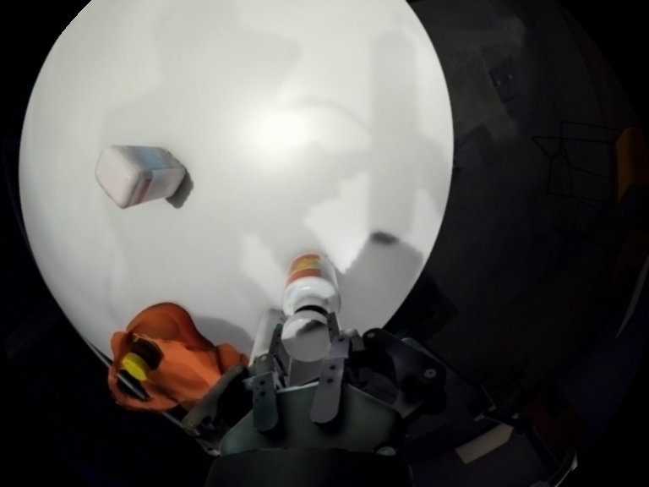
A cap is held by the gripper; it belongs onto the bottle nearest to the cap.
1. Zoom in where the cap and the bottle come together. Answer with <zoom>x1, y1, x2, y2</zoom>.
<zoom>280, 260, 380, 360</zoom>
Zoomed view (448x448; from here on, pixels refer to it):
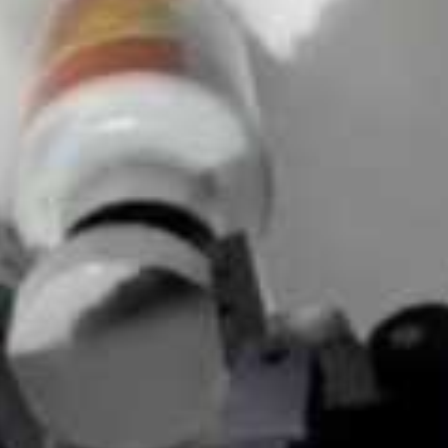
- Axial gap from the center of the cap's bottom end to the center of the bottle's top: 14 mm
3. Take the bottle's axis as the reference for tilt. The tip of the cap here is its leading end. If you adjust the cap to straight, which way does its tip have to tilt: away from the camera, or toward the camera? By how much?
Toward the camera, 9 degrees
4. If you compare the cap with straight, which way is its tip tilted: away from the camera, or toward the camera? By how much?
Away from the camera, 9 degrees
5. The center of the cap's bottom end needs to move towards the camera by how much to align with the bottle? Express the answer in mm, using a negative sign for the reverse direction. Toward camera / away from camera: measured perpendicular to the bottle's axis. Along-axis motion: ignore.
0
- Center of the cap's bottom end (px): (124, 314)
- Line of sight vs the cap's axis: 32°
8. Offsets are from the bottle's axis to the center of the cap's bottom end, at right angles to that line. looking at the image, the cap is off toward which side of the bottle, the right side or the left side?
the left side
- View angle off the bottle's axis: 38°
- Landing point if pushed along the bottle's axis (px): (125, 267)
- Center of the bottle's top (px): (141, 269)
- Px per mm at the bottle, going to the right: 5.3
